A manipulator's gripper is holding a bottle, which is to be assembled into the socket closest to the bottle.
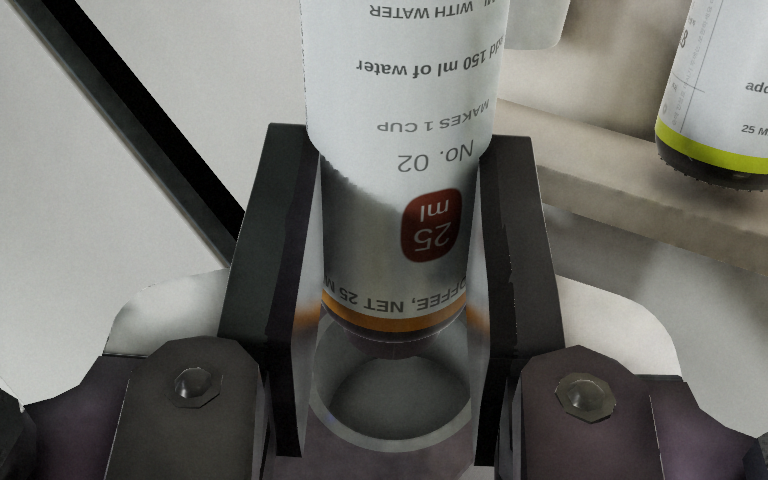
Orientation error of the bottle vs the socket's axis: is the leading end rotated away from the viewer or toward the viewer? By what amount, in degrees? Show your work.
If it were straight, the bottle would be seen about 33° from end-on
It's seen about 42° from end-on
Its tail end leans 42 - 33 = 9° away from the viewer, so its leading end points toward the viewer
Answer: 9 degrees toward

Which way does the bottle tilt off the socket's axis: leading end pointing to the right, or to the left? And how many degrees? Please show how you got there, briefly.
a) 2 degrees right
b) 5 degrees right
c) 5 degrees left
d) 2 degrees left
Leading end at [391, 321]
50 mm back along its center line: [402, 39]
If it were straight, that would be at [372, 78]
The difference has a component of 34.2 px to the right
At about 8.6 px/mm, that's 34.2 / 8.6 = 4.0 mm
Its tail end leans asin(4.0 / 50) = 5° that way, so its leading end points to the left
Answer: c

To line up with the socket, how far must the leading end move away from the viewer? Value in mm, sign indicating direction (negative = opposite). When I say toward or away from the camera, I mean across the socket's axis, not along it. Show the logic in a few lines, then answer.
Leading end at [391, 321], socket at [395, 362]
Gap along the axis ≈ 10.4 mm
Pushed straight in, it lands at [394, 354]
Its miss has a component of 8.4 px away from the viewer
Scale that way ≈ 5.06 px/mm
Offset = 8.4 / 5.06 = 1.7 mm
Answer: -1.7
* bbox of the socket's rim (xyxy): [313, 294, 478, 440]
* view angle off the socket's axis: 30 degrees
